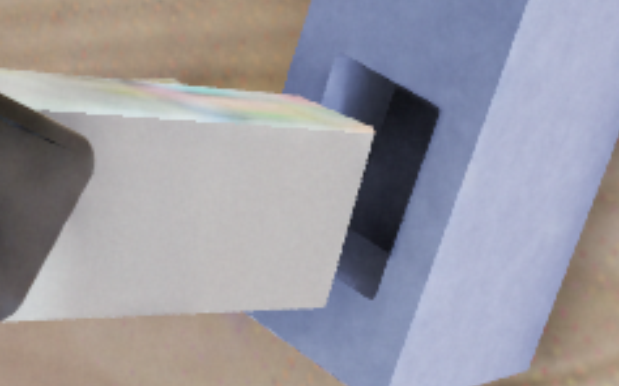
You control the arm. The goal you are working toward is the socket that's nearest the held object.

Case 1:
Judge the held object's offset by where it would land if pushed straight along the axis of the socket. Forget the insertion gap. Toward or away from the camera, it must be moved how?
Toward the camera
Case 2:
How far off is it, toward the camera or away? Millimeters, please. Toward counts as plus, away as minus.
-2.4 mm
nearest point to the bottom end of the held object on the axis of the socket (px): (323, 179)
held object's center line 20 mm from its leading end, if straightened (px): (207, 214)
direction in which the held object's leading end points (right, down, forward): [0.66, 0.07, 0.75]
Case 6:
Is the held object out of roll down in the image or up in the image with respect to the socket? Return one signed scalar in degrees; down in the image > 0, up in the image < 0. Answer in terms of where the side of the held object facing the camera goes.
-7
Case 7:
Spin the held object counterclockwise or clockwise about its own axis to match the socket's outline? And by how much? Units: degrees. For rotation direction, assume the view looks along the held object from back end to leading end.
clockwise, 7°
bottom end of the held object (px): (312, 200)
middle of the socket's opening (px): (355, 175)
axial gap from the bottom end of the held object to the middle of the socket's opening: 6.7 mm
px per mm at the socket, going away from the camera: 5.8
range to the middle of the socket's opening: 22.7 cm
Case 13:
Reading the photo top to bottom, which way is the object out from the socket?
Toward the bottom
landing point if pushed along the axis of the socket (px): (344, 196)
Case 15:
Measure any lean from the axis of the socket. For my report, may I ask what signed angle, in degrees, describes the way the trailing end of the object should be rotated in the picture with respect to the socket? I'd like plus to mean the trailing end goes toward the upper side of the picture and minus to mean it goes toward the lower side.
-6°
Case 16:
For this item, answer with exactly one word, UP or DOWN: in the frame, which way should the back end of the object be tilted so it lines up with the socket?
DOWN
